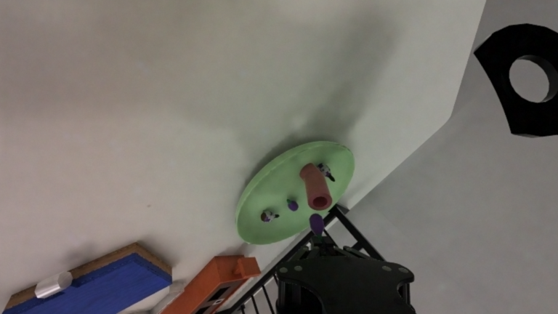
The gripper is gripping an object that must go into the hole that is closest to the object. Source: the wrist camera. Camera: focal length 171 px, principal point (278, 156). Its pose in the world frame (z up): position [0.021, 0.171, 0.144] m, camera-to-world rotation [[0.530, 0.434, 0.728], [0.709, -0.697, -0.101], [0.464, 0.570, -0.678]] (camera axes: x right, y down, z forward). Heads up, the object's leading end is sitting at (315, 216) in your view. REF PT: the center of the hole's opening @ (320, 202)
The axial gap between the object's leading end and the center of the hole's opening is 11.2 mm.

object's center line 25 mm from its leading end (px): (319, 237)
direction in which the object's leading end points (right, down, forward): [-0.01, -0.60, 0.80]
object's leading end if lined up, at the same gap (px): (321, 209)
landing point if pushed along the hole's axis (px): (313, 208)

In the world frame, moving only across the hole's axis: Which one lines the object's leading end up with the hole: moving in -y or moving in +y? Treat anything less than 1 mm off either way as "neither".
+y

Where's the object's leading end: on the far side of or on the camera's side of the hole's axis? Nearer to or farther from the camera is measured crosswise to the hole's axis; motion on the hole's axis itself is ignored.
far side

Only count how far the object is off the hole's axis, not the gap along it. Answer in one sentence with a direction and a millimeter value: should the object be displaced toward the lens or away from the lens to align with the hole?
It should be displaced 9 mm toward the lens.

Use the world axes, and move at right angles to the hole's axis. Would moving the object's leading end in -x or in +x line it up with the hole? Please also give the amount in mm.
-x, 5 mm

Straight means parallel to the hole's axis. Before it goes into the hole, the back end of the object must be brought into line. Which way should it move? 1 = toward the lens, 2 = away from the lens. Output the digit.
1

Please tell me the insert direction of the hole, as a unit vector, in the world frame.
[0.44, 0.28, -0.86]
